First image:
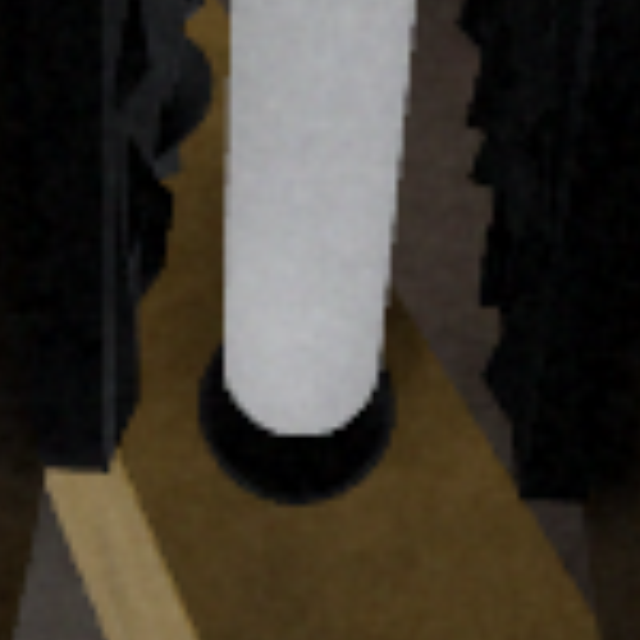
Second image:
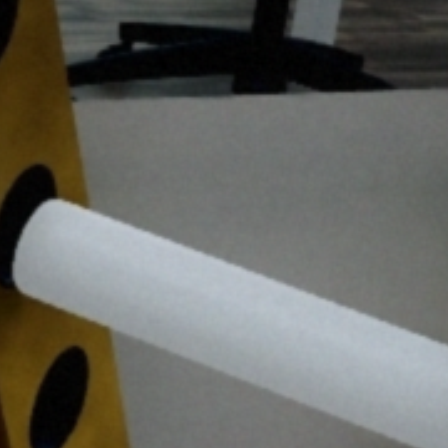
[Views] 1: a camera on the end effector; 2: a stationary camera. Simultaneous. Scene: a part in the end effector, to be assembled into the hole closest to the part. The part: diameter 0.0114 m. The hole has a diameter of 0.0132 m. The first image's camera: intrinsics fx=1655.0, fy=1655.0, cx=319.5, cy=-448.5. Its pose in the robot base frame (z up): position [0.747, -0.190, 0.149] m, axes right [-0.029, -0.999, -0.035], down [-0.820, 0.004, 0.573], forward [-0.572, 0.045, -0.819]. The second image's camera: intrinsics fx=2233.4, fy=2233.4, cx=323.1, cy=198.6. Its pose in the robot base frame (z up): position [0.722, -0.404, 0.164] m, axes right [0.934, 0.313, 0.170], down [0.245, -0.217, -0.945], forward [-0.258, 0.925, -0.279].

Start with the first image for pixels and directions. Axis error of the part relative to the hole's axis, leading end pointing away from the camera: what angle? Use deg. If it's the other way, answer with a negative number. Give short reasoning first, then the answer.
If it were straight, the part would be seen about 29° from end-on
It's seen about 33° from end-on
Its back end leans 33 - 29 = 4° away from the camera, so its leading end points toward the camera
Answer: -4
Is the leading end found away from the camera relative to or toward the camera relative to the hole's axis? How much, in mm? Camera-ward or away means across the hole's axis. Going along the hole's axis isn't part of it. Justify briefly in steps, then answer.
The first image: leading end at [300, 366], hole at [297, 401]
The second image: leading end at [36, 244], hole at [24, 226]
Let g be the gap along the axis, d the offset away from the first image's camera, and s the offset to the right in the first image
s ≈ 0.1 mm
In the first image it looks 2.3 mm out along the axis: 0.47 g + 0.88 d = 2.3
In the second image it looks 1.9 mm out along the axis: 0.9 g + 0.14 d - 0.41 s = 1.9
Solving: g = 1.9 mm, d = 1.6 mm
Answer: 1.6 mm away
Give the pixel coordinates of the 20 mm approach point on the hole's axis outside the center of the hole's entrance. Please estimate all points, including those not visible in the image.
[307, 244]
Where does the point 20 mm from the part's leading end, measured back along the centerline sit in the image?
[311, 187]
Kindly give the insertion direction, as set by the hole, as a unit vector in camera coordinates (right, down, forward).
[-0.04, 0.82, 0.57]
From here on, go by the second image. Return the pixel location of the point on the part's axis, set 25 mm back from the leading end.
[232, 319]
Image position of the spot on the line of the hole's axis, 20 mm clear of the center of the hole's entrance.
[182, 274]
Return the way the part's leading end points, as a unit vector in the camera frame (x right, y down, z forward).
[-0.90, -0.32, 0.30]
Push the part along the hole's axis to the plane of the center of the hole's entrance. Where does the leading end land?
[22, 239]
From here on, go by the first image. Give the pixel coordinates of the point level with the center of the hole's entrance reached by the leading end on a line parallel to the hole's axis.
[299, 380]
